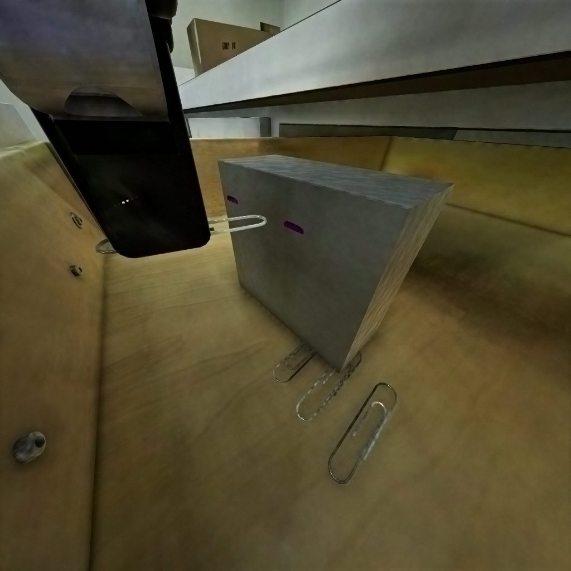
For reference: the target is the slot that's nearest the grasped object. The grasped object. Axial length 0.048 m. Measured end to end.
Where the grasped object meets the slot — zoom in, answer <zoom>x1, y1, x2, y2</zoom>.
<zoom>180, 130, 340, 290</zoom>
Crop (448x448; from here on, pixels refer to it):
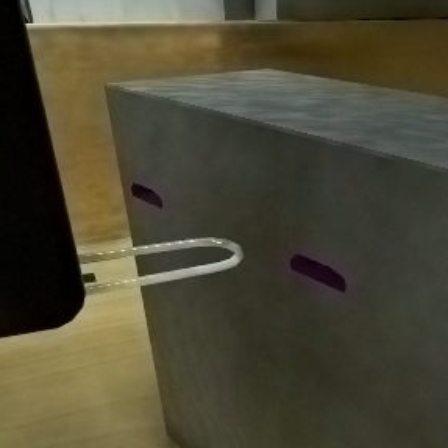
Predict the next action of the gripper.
Tilt the grasped object's tail end 8° down in the image and 15° towards the camera, pivoting on its leading end. Shift the grasped object 0.59 cm down in the image and 0.43 cm away from the camera. Then guide it straight in.
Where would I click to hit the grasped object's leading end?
(241, 248)
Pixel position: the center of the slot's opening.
(317, 271)
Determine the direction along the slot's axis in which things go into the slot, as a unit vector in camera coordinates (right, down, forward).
[0.73, -0.43, 0.53]
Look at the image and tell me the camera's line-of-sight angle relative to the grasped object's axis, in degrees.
71°
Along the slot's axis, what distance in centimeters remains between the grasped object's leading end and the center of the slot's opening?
1.44 cm
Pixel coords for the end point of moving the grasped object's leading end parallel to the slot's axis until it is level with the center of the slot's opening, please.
(324, 222)
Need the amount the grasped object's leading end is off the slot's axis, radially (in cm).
0.73 cm
